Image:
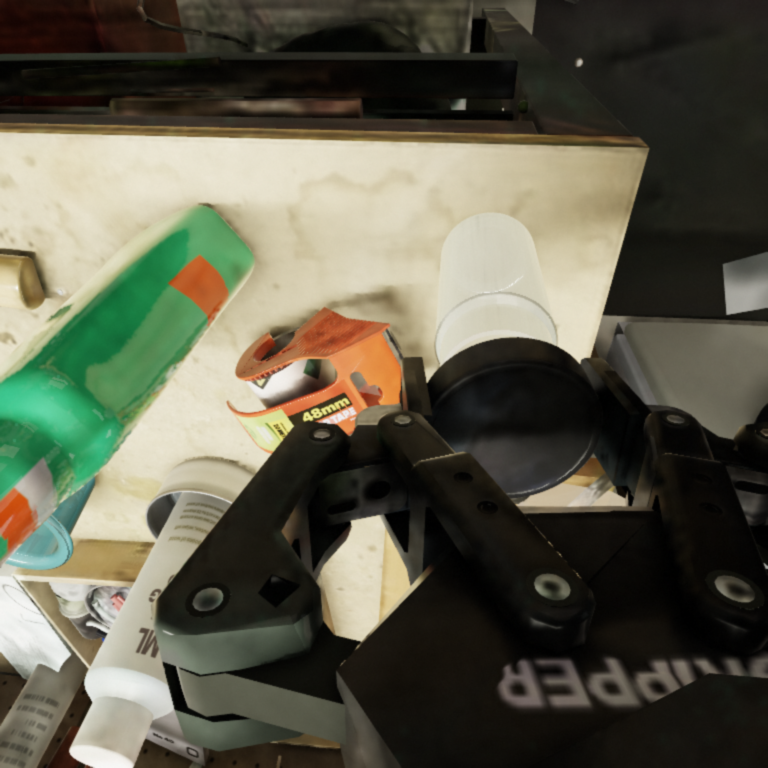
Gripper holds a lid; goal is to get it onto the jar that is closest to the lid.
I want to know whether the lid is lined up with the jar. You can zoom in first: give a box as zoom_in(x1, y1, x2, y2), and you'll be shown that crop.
zoom_in(380, 240, 700, 560)
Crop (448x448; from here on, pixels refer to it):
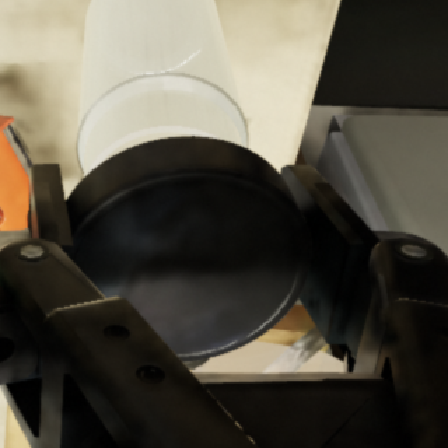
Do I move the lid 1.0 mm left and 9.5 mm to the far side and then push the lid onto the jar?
Not yet. Swing the lid's tail end 6.2° left and 2.0° to the far side, pivoting on its leading end. Then make that move, and guide it straight on.
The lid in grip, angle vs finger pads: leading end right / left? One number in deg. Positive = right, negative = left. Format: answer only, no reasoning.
0.7
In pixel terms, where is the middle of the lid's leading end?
(173, 239)
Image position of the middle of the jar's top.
(165, 195)
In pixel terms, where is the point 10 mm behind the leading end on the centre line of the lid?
(181, 269)
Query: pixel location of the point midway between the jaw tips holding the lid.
(162, 198)
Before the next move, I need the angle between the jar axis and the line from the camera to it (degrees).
37.2
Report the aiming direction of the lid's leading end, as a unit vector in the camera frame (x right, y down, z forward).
[0.01, -0.57, 0.82]
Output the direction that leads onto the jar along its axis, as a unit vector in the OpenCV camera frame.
[0.11, -0.61, 0.79]
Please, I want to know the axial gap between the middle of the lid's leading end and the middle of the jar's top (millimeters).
28.0
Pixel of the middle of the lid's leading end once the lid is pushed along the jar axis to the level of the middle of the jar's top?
(166, 164)
